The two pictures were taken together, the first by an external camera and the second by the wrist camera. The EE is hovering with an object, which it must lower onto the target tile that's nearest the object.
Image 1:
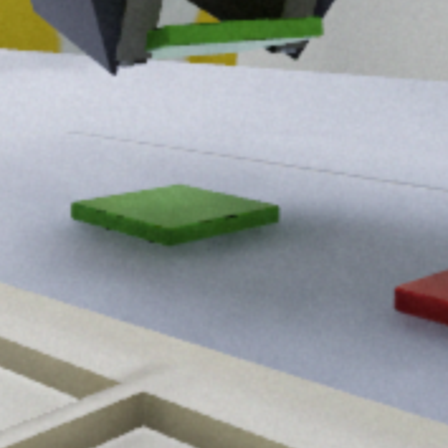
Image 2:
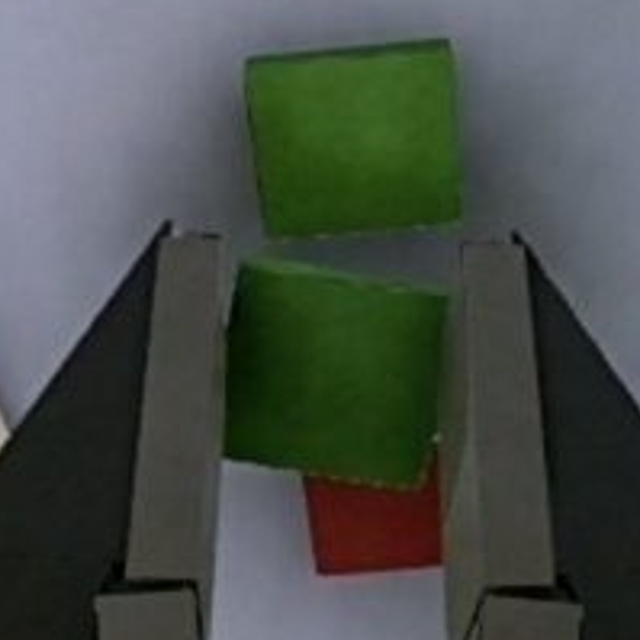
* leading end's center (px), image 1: (209, 49)
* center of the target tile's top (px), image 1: (174, 203)
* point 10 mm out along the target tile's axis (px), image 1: (174, 145)
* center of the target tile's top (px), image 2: (356, 148)
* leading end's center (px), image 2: (333, 370)
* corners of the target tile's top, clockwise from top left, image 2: (240, 66), (454, 45), (464, 224), (264, 243)
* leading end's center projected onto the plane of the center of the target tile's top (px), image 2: (328, 239)
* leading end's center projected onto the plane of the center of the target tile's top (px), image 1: (208, 220)
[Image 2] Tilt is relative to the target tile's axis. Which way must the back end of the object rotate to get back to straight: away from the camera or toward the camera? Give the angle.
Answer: Away from the camera, 8.6°
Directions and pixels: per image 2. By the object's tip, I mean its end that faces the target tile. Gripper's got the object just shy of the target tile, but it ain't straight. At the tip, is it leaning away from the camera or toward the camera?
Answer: Away
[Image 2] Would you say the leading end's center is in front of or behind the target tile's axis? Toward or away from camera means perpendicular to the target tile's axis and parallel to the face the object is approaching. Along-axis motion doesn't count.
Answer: behind
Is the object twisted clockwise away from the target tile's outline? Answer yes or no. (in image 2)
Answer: Yes
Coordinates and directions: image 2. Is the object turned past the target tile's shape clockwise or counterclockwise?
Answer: clockwise
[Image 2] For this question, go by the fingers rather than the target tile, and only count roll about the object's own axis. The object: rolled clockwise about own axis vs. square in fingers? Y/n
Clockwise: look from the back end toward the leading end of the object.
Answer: yes
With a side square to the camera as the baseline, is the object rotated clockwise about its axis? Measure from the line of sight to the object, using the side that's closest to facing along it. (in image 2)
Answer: yes
